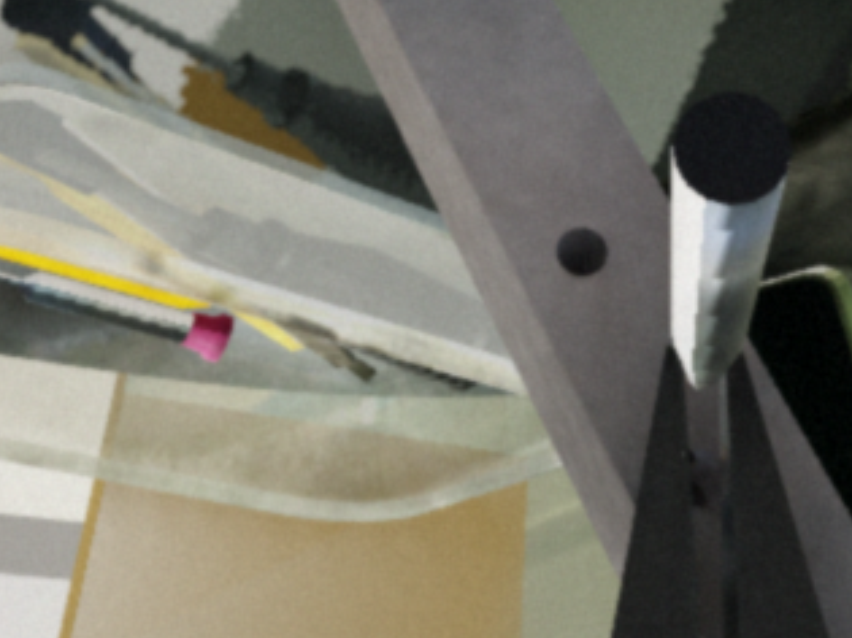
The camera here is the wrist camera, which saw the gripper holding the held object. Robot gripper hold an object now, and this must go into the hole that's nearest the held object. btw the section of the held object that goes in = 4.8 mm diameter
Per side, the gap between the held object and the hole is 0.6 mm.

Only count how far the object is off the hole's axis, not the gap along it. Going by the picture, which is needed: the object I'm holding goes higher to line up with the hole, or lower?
lower

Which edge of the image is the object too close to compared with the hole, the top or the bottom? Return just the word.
top

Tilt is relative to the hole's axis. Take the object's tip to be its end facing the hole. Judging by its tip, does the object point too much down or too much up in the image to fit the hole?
up

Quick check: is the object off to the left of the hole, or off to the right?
It's off to the left.

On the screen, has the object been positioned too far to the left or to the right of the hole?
It has been positioned too far to the left.

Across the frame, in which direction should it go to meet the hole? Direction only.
right

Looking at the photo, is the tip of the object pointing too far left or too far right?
It's pointing too far right.

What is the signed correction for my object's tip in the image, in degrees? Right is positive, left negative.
-10.4°
